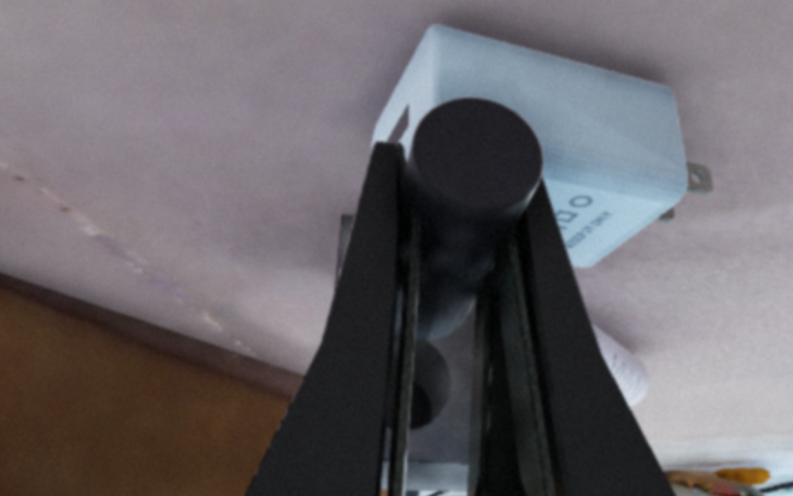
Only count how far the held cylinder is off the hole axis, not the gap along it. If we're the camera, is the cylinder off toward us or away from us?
away from us

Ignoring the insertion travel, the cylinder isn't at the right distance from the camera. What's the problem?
It's too far from the camera.

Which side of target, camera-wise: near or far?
Far.
